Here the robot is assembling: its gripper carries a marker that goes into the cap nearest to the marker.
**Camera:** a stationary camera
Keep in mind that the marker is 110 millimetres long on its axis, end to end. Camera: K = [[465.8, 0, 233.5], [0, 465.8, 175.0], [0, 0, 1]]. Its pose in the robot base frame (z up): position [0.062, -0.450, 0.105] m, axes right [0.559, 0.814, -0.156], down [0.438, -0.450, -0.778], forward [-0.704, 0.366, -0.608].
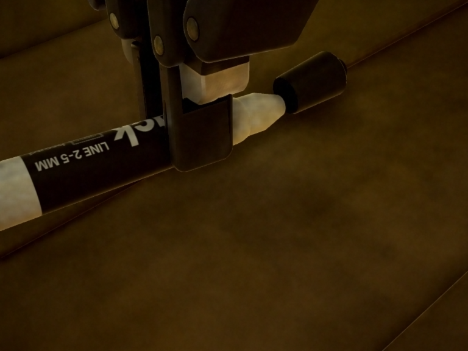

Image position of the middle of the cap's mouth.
(285, 95)
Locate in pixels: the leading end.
(278, 105)
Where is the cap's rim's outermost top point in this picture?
(277, 77)
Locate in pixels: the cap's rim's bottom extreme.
(294, 113)
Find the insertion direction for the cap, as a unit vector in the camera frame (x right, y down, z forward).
[0.81, -0.45, 0.36]
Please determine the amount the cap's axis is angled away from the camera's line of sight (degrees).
59
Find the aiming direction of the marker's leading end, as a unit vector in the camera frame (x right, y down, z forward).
[0.82, -0.32, 0.47]
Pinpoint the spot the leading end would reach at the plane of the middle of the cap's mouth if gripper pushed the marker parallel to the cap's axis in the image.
(284, 102)
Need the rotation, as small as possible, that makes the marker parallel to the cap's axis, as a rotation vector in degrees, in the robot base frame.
[10, 0, -1]
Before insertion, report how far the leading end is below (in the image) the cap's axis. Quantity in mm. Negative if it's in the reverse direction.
2.0
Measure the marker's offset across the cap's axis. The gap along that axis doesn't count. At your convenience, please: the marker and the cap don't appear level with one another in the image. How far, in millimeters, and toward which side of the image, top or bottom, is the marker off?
Toward the bottom, 2.0 mm
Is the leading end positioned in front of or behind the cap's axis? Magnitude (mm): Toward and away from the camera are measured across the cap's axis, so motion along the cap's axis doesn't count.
3.2 mm behind
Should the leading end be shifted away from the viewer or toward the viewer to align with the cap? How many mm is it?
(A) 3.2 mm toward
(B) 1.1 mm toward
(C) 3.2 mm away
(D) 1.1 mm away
A
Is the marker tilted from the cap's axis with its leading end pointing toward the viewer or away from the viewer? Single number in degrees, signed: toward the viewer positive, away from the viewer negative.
-6
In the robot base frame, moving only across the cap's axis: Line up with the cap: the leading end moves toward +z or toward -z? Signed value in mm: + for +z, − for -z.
3.5
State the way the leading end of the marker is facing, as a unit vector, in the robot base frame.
[-0.02, 0.99, -0.16]
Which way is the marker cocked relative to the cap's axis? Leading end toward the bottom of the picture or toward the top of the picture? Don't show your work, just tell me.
Down
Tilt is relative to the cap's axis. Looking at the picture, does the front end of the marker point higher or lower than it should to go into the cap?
lower
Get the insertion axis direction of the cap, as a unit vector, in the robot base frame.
[0.00, 1.00, 0.00]
